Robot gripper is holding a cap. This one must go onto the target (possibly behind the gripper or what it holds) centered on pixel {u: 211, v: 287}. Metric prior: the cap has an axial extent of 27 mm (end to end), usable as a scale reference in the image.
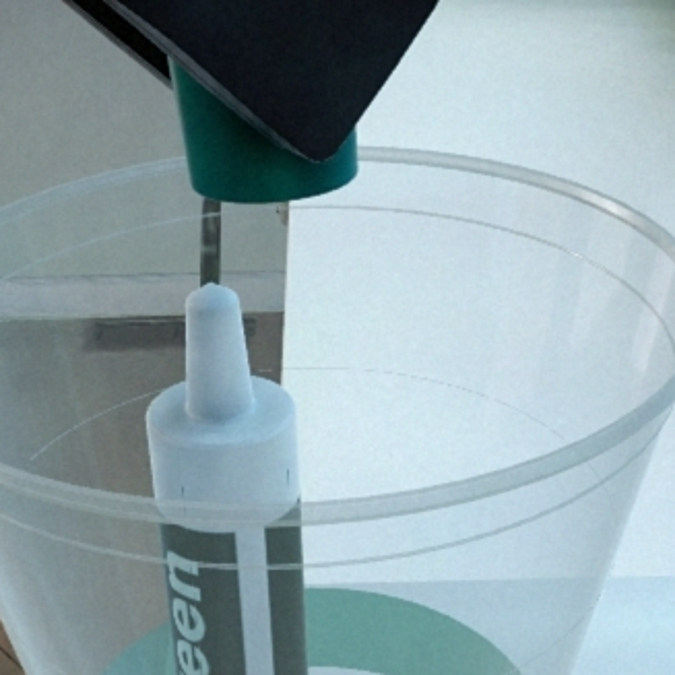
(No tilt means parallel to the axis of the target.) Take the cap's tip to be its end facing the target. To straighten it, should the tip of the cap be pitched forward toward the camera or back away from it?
The tip should be pitched back away from the camera.

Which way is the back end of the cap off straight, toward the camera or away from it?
Away from the camera, by 3°.

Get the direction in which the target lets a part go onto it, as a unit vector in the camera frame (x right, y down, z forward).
[0.05, 0.82, 0.58]

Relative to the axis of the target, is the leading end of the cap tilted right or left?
right

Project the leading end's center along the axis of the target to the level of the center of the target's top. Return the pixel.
x=279, y=292

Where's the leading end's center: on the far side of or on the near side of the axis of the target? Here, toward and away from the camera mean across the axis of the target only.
near side

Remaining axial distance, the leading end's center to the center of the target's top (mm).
12.7 mm

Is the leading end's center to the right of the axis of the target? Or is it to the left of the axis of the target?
right

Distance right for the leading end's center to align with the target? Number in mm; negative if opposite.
-7.6

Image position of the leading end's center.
x=274, y=181
